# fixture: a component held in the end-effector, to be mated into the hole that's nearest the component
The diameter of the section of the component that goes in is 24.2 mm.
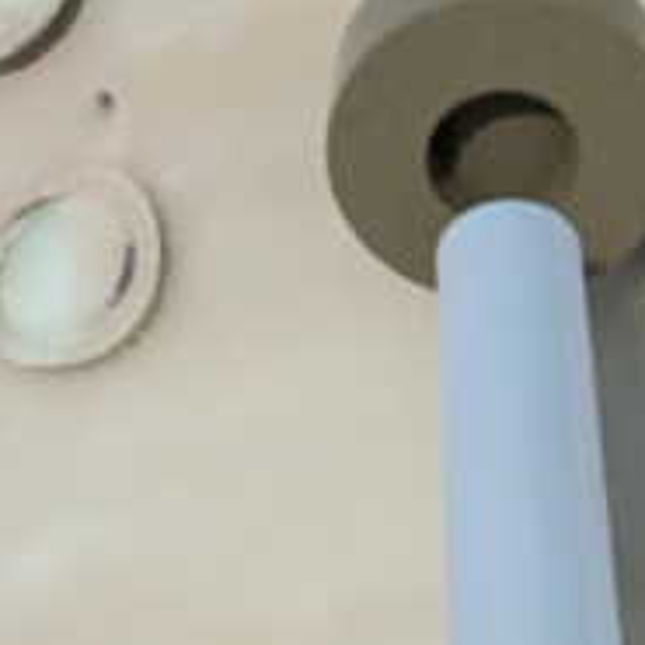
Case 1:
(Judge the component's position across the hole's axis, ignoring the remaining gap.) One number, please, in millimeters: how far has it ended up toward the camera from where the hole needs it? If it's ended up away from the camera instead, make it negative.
+3 mm

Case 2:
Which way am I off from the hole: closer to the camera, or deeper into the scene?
Closer to the camera.

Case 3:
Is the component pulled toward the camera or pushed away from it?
pulled

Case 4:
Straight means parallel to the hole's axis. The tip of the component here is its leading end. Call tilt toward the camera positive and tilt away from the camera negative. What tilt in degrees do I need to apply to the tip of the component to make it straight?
-9°
